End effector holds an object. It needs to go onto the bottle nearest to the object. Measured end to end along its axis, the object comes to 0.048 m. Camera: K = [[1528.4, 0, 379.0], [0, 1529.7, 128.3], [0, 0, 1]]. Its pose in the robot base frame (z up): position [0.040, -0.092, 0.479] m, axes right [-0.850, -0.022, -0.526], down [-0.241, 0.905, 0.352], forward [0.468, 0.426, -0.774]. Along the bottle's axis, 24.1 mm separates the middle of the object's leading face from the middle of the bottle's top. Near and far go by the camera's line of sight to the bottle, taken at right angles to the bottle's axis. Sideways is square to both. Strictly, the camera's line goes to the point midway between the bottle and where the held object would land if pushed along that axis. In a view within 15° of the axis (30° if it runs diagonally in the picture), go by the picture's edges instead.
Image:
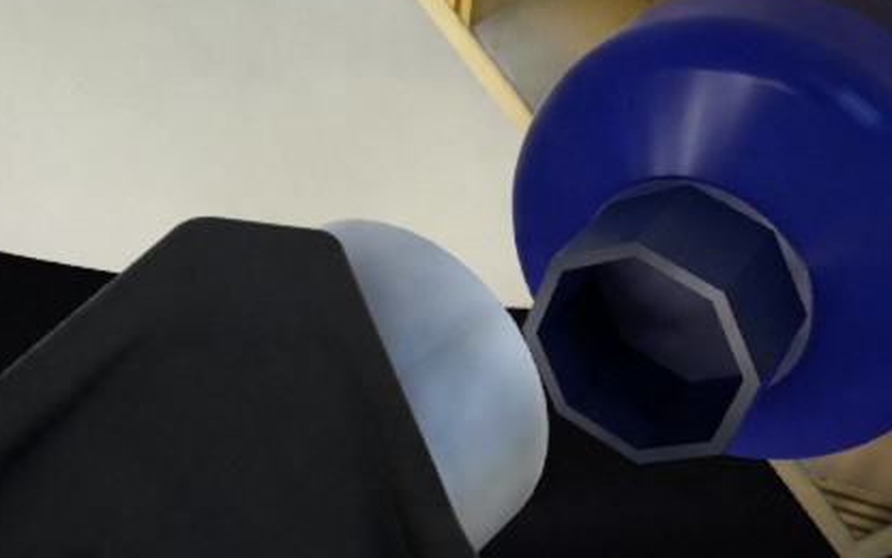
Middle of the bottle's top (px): (636, 355)
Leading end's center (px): (397, 378)
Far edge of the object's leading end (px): (320, 466)
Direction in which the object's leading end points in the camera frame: [0.57, -0.31, 0.76]
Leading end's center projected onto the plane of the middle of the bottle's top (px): (527, 257)
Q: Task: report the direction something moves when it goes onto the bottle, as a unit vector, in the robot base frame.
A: [0.00, 0.00, -1.00]
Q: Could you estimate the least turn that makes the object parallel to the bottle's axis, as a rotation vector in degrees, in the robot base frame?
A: [-2, -3, 0]
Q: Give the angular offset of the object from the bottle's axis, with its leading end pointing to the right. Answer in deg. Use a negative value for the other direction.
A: 3
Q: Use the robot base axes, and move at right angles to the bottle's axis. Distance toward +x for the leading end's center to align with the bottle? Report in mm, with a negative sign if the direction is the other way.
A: -12
